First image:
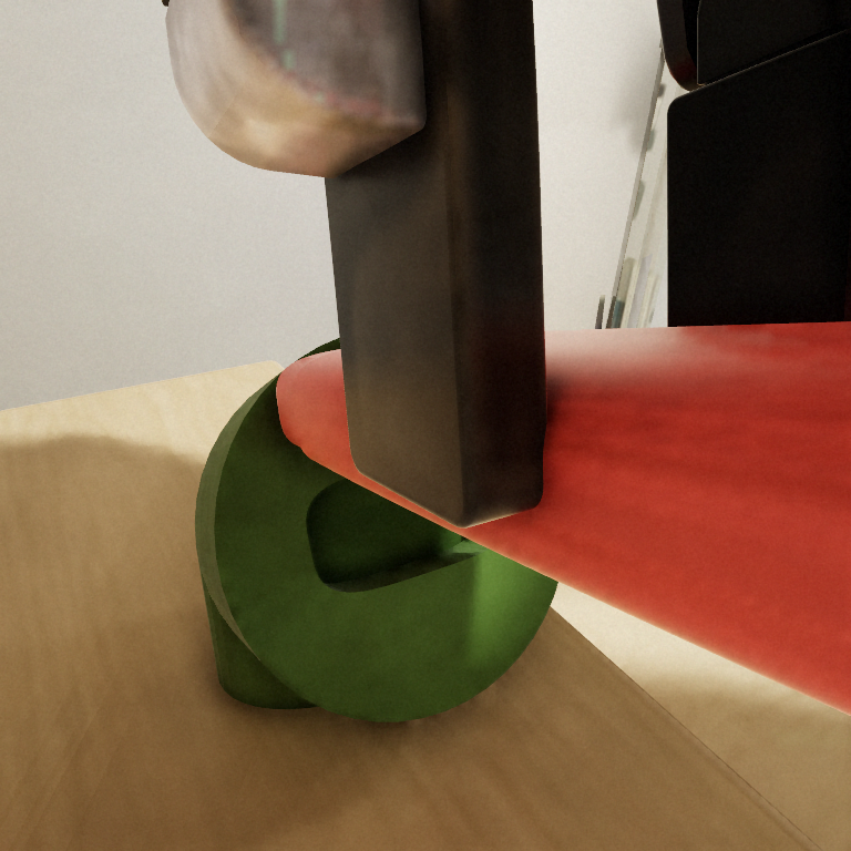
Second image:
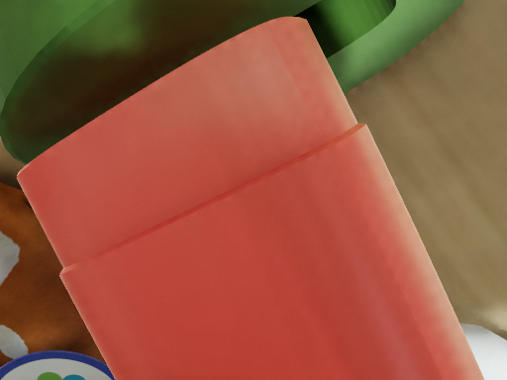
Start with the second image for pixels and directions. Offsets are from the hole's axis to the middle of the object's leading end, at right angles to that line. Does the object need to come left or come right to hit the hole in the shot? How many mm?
Right, 15 mm
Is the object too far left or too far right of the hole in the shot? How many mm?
Left, 15 mm
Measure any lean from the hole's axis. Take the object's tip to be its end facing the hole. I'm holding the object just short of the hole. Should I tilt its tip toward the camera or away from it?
Away from the camera.
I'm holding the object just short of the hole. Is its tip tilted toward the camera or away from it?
Toward the camera.
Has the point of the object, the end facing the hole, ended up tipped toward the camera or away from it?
Toward the camera
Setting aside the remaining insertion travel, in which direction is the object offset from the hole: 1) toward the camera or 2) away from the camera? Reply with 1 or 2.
1
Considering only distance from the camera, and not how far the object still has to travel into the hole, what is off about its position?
It is too close to the camera
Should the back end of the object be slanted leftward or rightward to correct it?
It should be slanted leftward.
